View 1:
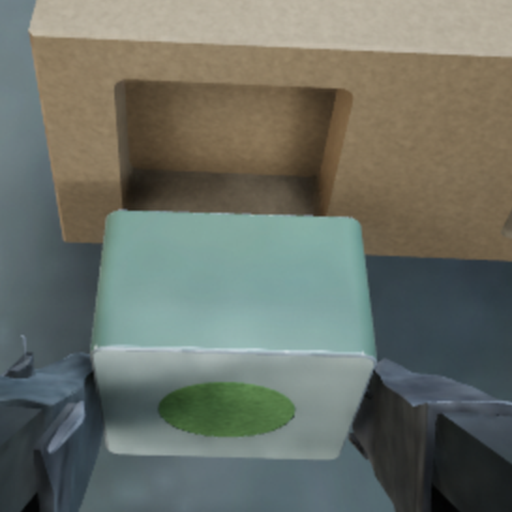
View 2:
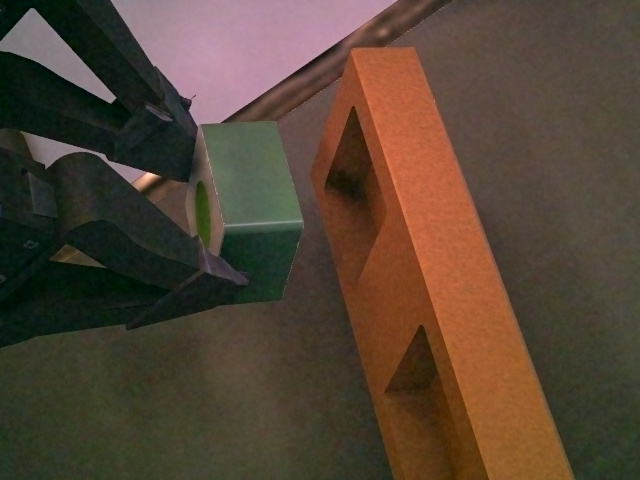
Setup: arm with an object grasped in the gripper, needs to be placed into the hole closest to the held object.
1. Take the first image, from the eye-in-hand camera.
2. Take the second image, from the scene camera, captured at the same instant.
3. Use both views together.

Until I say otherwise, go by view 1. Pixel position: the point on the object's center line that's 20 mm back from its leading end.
x=228, y=401
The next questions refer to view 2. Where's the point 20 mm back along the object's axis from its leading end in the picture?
x=208, y=216
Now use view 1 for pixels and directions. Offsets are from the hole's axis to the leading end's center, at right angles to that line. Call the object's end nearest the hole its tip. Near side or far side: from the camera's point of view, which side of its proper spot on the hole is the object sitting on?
Far side
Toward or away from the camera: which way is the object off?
Away from the camera
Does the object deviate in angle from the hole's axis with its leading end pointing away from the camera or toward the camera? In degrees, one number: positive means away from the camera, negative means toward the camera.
-1
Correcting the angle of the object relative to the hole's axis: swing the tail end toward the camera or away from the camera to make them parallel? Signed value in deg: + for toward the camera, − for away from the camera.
1
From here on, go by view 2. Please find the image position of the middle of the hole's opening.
x=353, y=198
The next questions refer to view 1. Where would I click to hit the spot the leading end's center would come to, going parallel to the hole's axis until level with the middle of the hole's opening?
x=230, y=174
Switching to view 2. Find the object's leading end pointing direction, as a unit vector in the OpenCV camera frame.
[0.95, -0.07, 0.29]
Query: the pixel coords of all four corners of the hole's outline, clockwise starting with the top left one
x=353, y=102, x=387, y=212, x=352, y=293, x=323, y=187
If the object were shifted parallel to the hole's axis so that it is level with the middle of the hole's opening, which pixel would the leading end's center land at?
x=350, y=208
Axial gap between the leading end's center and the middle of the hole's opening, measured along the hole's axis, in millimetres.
21.3 mm
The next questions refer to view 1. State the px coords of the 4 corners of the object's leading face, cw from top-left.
x=105, y=207, x=363, y=215, x=328, y=336, x=119, y=330
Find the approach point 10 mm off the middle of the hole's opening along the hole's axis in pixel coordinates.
x=227, y=208
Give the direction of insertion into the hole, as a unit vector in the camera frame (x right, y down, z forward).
[0.03, -0.73, 0.68]
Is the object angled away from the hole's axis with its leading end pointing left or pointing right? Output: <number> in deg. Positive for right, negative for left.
-1
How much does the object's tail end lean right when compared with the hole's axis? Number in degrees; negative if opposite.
1
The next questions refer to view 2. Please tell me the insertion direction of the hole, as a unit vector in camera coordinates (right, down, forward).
[0.95, -0.05, 0.30]
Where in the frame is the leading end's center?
x=278, y=211
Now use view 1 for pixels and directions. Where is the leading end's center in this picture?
x=228, y=279
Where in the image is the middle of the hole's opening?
x=228, y=161
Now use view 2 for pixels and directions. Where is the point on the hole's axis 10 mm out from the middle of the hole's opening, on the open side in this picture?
x=319, y=200
